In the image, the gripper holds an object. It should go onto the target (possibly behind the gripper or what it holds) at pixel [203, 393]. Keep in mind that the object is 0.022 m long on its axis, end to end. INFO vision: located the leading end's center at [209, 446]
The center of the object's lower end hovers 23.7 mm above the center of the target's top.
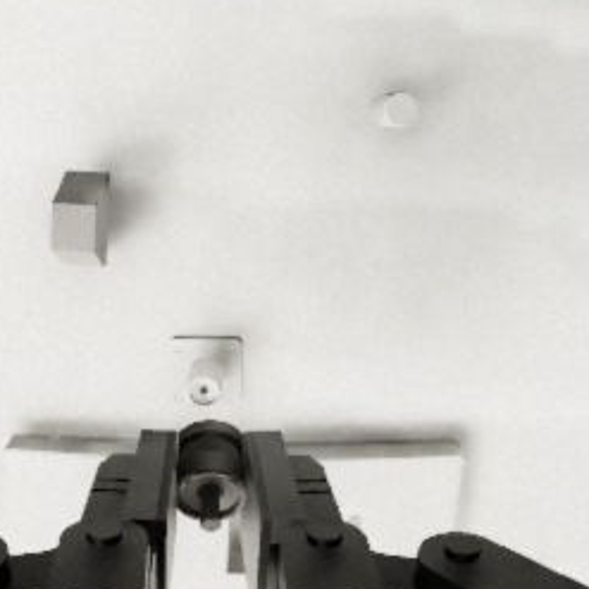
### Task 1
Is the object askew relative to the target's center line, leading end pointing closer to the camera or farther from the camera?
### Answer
Closer
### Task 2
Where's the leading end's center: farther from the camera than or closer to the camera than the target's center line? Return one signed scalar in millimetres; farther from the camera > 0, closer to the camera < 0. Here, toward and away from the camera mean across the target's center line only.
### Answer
+2.6
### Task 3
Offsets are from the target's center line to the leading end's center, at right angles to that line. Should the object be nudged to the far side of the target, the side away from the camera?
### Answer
No
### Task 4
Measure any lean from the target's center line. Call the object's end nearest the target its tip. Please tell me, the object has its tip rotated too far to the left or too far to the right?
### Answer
Too far to the left.
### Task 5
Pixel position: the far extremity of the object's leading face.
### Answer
[207, 474]
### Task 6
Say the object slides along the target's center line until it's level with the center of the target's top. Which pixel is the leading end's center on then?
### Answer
[212, 404]
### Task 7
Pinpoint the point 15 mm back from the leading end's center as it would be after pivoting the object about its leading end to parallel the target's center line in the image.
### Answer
[207, 480]
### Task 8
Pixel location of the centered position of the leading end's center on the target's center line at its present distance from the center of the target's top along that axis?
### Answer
[200, 434]
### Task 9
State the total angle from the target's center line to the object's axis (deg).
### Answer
16
